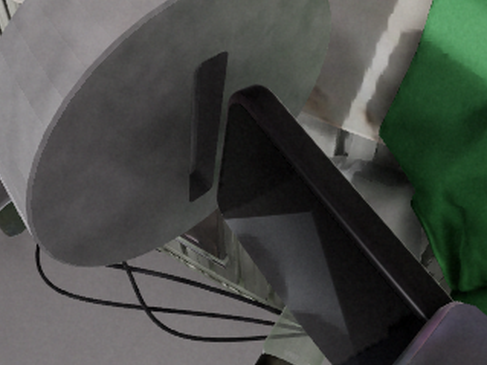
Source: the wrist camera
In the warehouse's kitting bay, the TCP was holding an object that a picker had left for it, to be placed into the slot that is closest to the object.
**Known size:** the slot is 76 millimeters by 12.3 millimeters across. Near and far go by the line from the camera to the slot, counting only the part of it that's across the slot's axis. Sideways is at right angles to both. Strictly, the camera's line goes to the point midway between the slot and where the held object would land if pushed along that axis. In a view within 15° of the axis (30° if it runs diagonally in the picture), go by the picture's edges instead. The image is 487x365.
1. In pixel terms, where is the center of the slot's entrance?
(204, 141)
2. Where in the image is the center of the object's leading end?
(230, 149)
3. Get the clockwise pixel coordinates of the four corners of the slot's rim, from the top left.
(194, 66), (229, 48), (212, 188), (189, 204)
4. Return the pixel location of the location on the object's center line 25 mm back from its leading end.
(272, 207)
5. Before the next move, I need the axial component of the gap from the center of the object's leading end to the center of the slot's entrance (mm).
7.6
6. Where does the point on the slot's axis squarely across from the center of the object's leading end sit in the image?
(219, 156)
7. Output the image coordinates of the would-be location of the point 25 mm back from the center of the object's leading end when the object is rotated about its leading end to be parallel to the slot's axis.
(283, 200)
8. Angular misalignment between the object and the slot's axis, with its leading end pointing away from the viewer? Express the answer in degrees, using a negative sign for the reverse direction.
+4
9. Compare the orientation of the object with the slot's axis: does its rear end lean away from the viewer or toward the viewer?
toward
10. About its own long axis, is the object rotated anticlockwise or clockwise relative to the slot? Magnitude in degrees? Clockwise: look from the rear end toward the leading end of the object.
1 degree anticlockwise
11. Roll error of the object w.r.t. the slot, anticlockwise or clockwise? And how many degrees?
1 degree anticlockwise
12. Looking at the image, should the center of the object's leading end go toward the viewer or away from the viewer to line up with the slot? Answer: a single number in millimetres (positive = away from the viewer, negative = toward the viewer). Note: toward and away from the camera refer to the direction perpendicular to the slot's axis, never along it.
-2.4
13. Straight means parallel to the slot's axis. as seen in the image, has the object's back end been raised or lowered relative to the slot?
it's been lowered.
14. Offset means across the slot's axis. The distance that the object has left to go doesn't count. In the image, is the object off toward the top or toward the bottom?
Top
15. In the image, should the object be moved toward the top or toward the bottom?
Bottom
